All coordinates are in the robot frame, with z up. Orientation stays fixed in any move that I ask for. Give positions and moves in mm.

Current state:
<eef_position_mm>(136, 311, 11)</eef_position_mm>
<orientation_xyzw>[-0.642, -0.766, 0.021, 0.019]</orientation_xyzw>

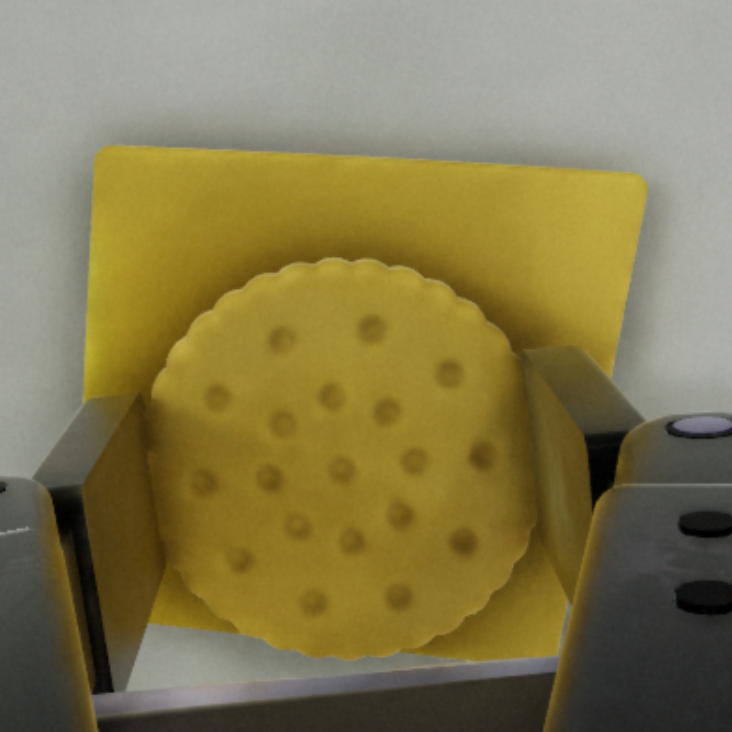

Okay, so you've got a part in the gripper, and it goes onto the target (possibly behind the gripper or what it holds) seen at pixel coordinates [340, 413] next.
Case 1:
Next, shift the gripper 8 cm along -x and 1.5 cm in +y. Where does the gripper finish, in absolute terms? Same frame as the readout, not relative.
(56, 326, 11)

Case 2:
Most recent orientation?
[-0.642, -0.766, 0.021, 0.019]
